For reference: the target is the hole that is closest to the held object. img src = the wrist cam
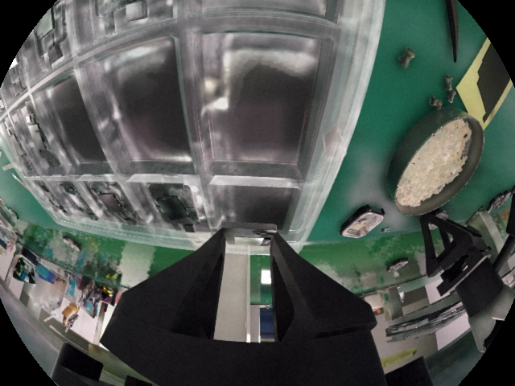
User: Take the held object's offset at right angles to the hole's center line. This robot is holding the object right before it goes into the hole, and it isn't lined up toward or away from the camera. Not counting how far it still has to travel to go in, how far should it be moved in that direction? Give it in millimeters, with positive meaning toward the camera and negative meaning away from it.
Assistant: +1.8 mm
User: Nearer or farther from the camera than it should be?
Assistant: farther
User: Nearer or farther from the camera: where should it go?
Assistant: nearer
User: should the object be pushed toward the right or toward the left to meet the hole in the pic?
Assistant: toward the right
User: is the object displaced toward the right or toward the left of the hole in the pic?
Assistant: toward the left
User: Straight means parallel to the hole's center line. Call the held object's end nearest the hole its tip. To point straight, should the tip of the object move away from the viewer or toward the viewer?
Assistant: away
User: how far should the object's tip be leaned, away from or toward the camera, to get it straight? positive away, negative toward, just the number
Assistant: +14°
